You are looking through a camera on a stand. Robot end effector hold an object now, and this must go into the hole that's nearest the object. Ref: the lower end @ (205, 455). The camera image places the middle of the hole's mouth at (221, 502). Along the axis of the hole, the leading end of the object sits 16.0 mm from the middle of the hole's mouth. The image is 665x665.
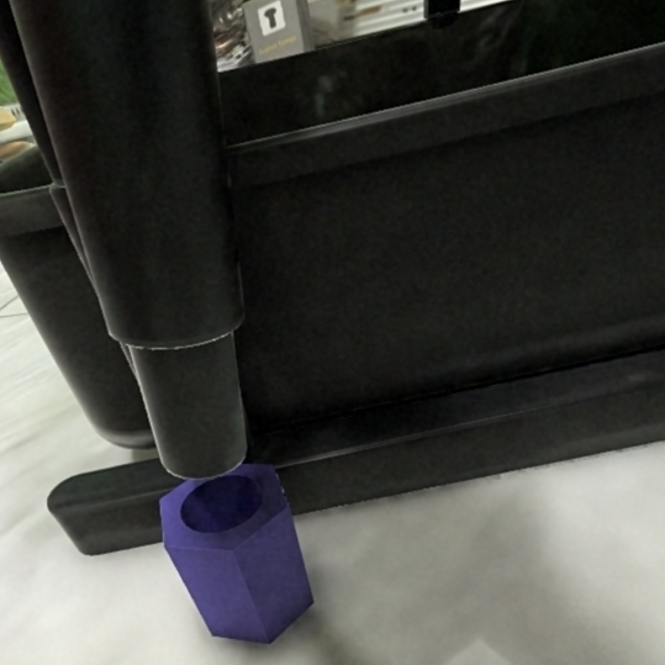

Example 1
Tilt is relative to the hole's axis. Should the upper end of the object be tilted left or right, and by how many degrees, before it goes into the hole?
Left, 7.9 degrees
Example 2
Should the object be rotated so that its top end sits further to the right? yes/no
no
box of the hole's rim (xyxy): [180, 475, 263, 532]
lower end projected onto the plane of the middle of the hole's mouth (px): (222, 502)
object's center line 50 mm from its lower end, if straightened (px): (122, 237)
